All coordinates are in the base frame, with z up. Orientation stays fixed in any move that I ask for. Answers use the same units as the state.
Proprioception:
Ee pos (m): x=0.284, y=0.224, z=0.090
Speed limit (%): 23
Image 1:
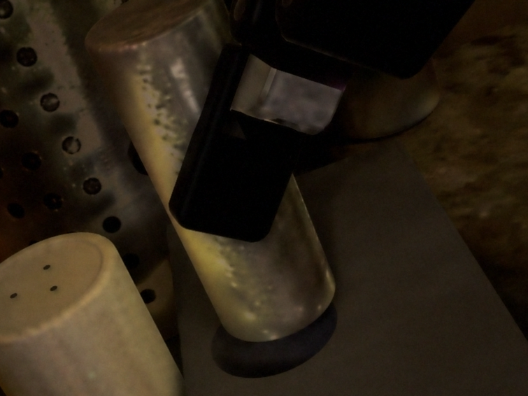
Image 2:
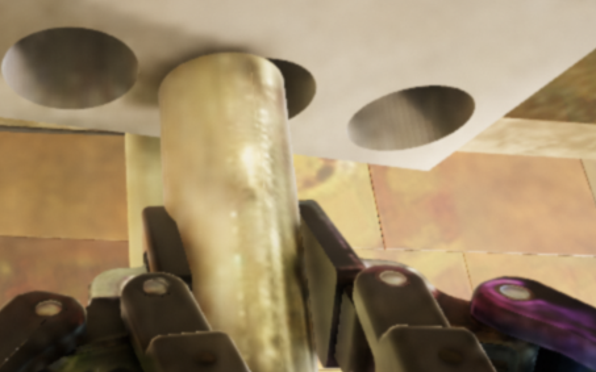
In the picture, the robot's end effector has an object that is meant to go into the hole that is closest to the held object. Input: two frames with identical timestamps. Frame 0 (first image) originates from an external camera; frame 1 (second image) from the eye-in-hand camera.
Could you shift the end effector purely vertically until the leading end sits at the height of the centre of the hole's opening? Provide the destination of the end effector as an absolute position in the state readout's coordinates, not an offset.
x=0.284, y=0.224, z=0.089
